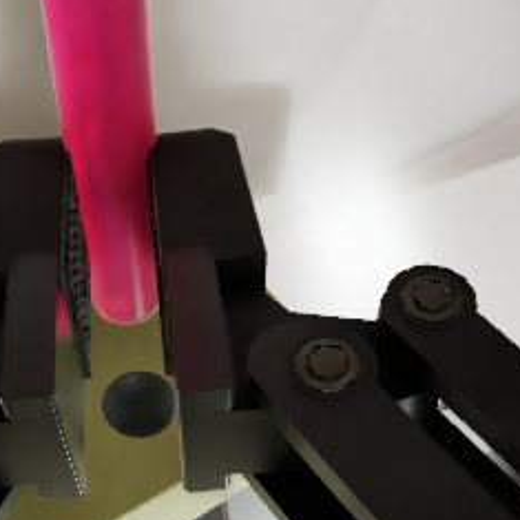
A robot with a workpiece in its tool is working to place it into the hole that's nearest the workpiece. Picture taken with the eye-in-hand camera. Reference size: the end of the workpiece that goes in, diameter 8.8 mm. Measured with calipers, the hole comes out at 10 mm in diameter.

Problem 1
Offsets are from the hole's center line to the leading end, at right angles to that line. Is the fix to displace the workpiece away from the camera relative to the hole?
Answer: No
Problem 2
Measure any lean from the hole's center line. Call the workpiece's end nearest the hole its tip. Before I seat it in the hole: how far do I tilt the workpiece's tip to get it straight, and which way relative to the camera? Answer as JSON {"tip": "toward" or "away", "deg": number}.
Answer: {"tip": "away", "deg": 5}
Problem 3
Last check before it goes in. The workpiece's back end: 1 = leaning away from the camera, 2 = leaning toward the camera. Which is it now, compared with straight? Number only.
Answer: 1
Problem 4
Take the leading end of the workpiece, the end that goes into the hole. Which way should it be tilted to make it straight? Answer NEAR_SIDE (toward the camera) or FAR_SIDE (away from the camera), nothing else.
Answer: FAR_SIDE
